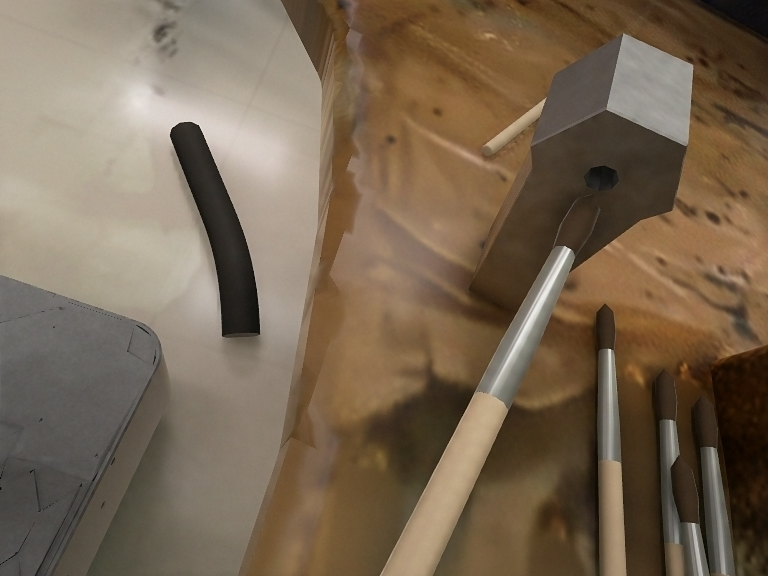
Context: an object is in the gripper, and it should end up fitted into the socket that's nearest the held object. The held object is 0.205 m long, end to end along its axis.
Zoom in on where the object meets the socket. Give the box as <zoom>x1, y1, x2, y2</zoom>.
<zoom>510, 130, 670, 290</zoom>
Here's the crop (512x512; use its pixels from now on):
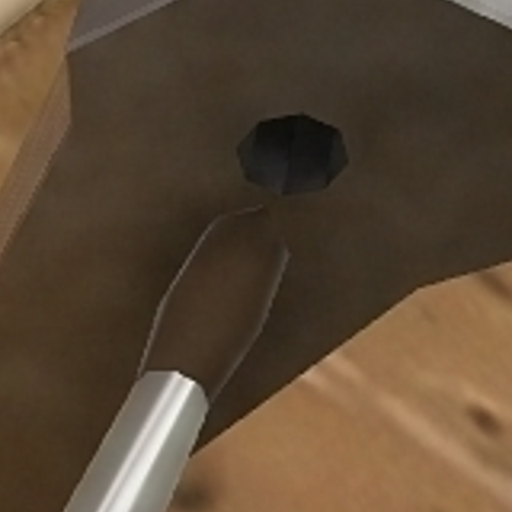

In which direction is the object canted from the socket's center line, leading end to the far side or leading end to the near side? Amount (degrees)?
Near side, 1°

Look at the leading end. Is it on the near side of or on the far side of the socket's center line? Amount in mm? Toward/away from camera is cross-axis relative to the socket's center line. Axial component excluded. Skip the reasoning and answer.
Far side, 2 mm

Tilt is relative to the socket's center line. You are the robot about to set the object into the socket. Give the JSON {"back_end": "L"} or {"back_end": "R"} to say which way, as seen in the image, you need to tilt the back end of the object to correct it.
{"back_end": "R"}

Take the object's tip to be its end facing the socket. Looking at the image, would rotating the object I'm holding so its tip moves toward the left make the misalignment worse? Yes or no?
No

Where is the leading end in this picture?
(264, 206)

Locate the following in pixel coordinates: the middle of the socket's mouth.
(291, 155)

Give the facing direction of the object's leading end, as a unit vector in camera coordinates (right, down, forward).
[0.51, -0.73, 0.45]

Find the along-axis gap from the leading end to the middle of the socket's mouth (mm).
3 mm

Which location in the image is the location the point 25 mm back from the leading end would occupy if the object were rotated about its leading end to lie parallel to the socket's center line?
(202, 491)

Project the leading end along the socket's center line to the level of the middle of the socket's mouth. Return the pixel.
(270, 179)
